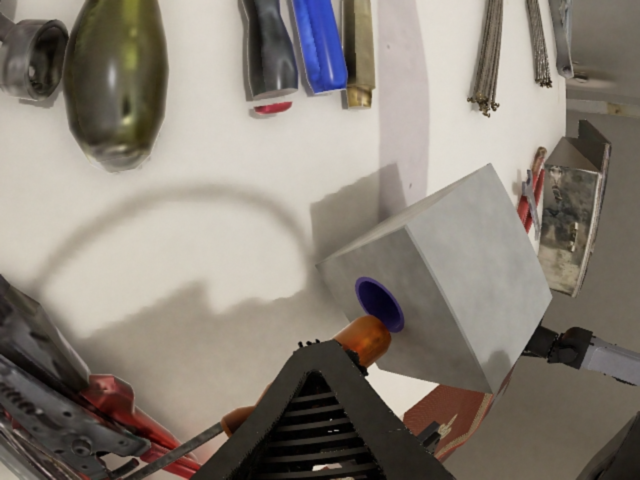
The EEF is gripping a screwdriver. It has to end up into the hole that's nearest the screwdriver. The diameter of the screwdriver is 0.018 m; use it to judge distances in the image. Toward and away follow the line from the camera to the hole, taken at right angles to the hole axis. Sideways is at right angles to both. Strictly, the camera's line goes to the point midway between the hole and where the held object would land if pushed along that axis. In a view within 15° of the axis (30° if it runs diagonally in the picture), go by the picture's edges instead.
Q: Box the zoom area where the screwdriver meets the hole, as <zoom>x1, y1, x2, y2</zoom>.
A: <zoom>320, 260, 450, 390</zoom>
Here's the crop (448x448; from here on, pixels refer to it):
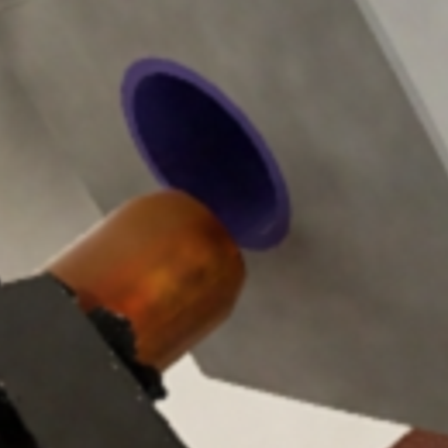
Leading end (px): (201, 239)
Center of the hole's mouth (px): (201, 157)
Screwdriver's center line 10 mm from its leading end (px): (135, 294)
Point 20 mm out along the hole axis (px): (69, 261)
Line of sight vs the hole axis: 63°
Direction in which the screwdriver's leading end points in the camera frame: [0.78, -0.48, 0.40]
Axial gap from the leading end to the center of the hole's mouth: 6.3 mm
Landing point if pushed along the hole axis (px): (239, 207)
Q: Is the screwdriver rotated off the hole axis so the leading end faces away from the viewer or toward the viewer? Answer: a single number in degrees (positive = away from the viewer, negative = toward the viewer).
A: -2
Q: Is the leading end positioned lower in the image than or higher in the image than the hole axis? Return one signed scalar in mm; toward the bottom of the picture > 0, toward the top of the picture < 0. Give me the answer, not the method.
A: 7.2
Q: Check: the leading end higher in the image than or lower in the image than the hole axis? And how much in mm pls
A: 7.2 mm lower
